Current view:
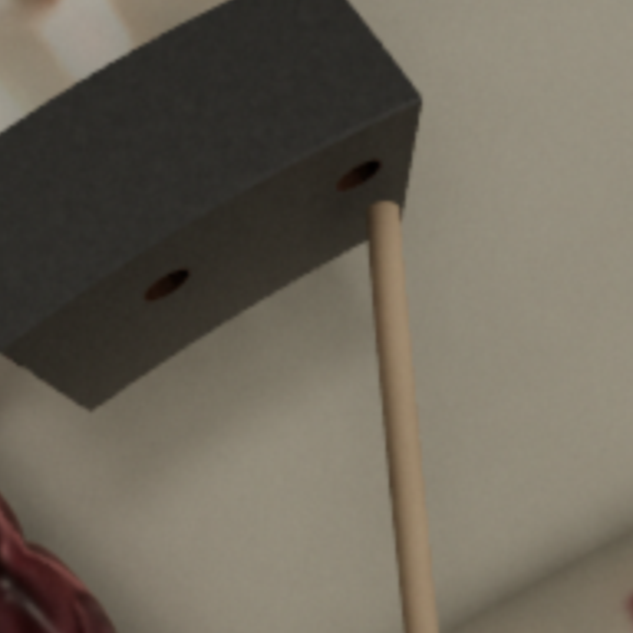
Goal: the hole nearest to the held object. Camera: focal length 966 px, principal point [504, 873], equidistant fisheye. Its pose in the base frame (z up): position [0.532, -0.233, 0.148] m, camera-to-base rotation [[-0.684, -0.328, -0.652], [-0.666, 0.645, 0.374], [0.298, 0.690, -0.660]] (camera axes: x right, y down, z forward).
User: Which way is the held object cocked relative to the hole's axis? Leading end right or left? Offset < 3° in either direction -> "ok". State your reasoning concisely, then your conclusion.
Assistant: Leading end at [381, 205]
30 mm back along its center line: [401, 435]
If it were straight, that would be at [510, 401]
The difference has a component of 109.4 px left
At about 8.34 px/mm, that's 109.4 / 8.34 = 13.1 mm
Its back end leans asin(13.1 / 30) = 26° that way, so its leading end points right
Final answer: right
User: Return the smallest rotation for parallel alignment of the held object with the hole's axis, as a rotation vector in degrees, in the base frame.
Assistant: [12, -5, 23]
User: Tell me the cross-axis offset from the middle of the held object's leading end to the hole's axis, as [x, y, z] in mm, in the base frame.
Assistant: [3.6, -0.2, 6.3]
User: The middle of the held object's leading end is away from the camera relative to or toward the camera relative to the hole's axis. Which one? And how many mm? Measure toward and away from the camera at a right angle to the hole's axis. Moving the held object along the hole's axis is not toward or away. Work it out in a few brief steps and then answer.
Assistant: Leading end at [381, 205], hole at [359, 175]
Gap along the axis ≈ 2.5 mm
Pushed straight in, it lands at [371, 191]
Its miss has a component of 19.9 px away from the camera
Scale that way ≈ 2.73 px/mm
Offset = 19.9 / 2.73 = 7.3 mm
Final answer: away, 7.3 mm
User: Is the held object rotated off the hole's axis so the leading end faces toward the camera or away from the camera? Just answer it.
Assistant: away
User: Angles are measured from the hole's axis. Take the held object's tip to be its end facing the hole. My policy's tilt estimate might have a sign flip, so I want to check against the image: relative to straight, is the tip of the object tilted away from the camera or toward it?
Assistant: The tip is tilted away from the camera.
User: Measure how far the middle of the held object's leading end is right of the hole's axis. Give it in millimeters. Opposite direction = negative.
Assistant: 0.1
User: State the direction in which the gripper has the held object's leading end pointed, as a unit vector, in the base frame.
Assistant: [0.58, -0.67, -0.45]
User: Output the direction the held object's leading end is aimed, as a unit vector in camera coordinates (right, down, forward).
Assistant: [-0.08, -0.94, -0.33]
